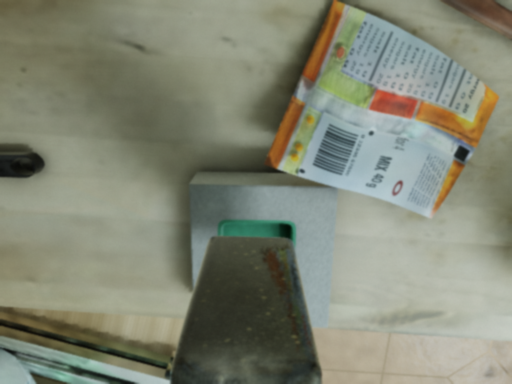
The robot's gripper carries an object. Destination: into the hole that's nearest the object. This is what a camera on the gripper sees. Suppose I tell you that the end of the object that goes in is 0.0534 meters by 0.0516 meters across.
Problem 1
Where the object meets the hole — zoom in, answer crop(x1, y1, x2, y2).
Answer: crop(130, 124, 390, 384)
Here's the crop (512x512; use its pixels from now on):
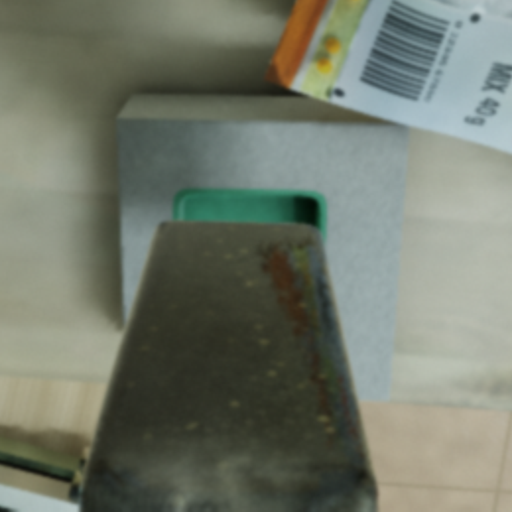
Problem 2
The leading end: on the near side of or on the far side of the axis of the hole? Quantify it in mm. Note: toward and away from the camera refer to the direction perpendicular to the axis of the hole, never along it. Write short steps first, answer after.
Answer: Leading end at (236, 293), hole at (248, 257)
Gap along the axis ≈ 52.0 mm
Pushed straight in, it lands at (240, 228)
Its miss has a component of 28.9 px to the near side
Scale that way ≈ 2.39 px/mm
Offset = 28.9 / 2.39 = 12.1 mm
Answer: 12.1 mm to the near side
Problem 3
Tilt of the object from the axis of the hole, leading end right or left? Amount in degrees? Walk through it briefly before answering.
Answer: Leading end at (236, 293)
50 mm back along its center line: (233, 385)
If it were straight, that would be at (230, 385)
The difference has a component of 2.9 px right
At about 3.86 px/mm, that's 2.9 / 3.86 = 0.8 mm
Its tail end leans asin(0.8 / 50) = 1° that way, so its leading end points left
Answer: 1° left
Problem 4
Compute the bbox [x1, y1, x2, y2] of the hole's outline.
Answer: [178, 193, 321, 319]
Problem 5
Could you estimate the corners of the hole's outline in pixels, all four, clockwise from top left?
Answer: (178, 193), (321, 195), (316, 319), (179, 316)
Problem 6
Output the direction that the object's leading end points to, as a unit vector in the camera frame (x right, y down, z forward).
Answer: [0.00, -0.28, 0.96]
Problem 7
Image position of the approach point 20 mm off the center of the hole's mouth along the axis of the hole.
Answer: (248, 281)
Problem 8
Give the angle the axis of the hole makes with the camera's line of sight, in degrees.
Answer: 25
